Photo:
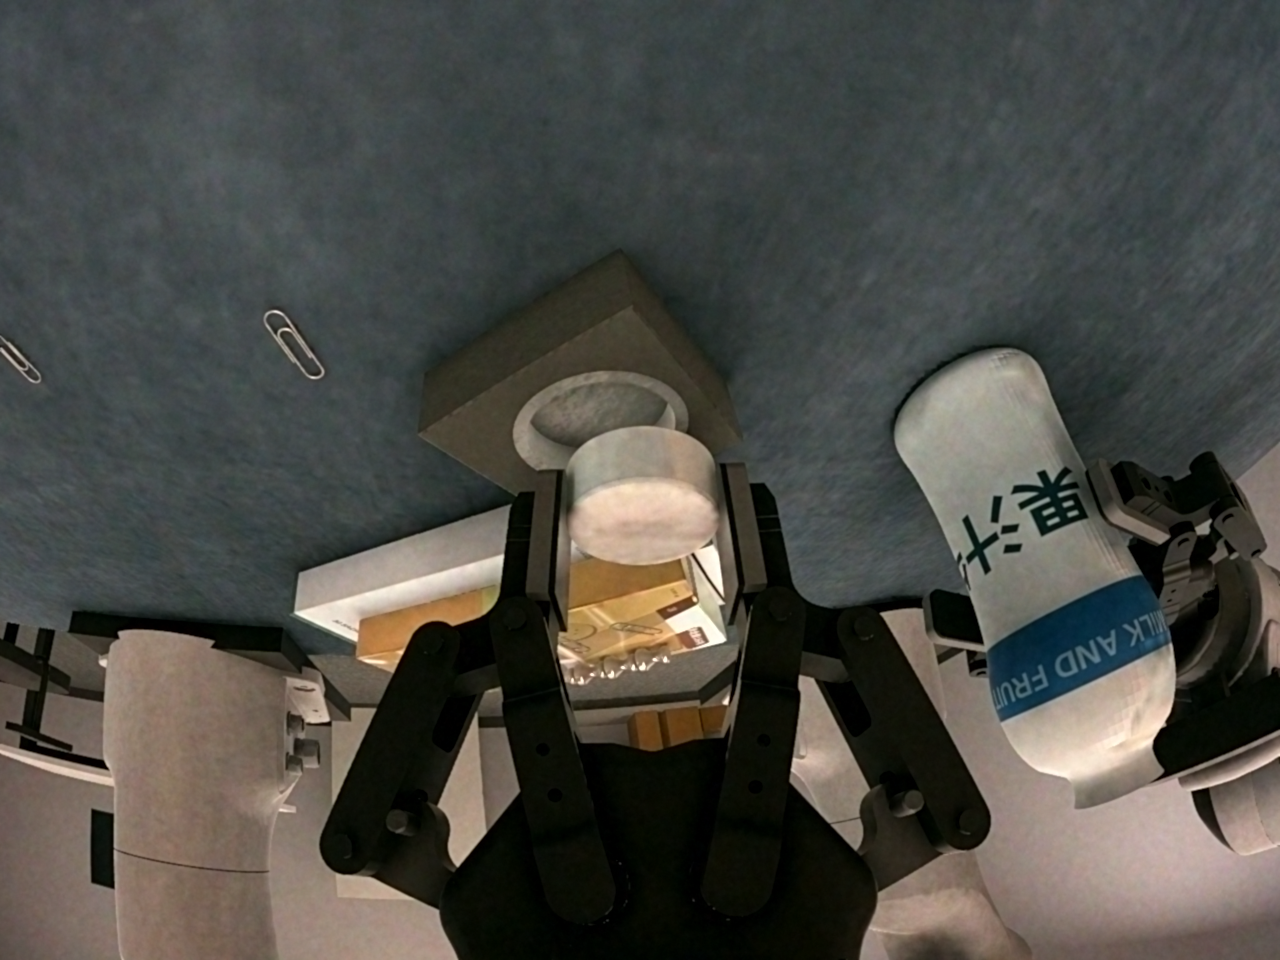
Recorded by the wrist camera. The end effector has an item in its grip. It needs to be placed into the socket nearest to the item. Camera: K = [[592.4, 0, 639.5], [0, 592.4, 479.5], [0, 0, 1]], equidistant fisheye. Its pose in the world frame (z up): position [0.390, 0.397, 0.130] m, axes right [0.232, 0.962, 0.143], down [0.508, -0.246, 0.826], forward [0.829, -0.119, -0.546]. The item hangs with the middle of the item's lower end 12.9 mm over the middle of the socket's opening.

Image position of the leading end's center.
(640, 475)
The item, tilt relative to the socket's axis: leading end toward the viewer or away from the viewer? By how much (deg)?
4° away
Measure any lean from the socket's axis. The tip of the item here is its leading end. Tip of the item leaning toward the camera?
No
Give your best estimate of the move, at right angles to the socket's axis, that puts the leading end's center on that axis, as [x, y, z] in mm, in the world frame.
[-6.4, -7.9, 0.0]
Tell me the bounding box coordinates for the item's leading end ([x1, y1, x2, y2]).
[566, 425, 715, 517]
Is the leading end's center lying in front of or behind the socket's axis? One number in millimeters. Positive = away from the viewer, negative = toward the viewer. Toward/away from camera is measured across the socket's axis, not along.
4.9
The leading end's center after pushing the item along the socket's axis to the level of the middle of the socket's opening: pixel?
(634, 438)
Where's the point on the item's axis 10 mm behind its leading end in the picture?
(642, 505)
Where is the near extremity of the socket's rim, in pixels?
(592, 382)
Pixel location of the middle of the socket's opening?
(601, 432)
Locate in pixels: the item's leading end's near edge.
(635, 425)
